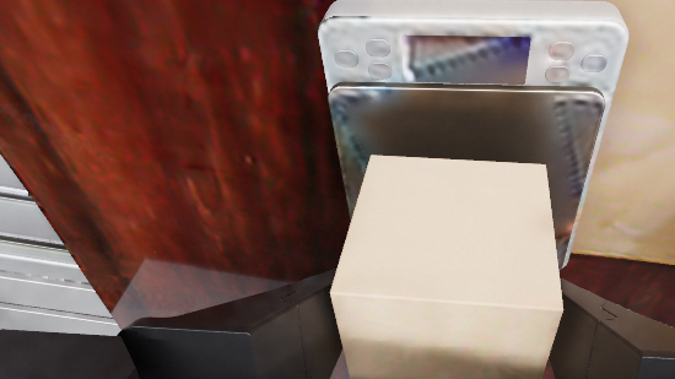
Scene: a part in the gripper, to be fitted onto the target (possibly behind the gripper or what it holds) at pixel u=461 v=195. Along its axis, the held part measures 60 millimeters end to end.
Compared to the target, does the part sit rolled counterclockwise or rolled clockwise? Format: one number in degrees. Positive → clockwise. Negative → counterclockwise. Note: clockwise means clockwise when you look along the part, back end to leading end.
0.9
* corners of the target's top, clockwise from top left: (323, 85), (610, 91), (561, 276), (357, 267)
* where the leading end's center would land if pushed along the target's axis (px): (456, 182)
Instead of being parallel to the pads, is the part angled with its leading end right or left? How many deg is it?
right, 1.2°
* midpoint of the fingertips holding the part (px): (455, 277)
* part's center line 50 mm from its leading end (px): (445, 334)
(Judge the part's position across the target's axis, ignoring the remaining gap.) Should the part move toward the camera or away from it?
away
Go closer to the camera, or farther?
Farther.
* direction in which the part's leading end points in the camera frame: [0.09, -0.70, 0.71]
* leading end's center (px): (454, 222)
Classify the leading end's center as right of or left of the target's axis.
left
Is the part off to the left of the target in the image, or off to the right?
It's off to the left.
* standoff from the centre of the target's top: 24 mm
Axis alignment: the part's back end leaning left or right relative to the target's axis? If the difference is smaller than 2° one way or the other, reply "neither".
neither
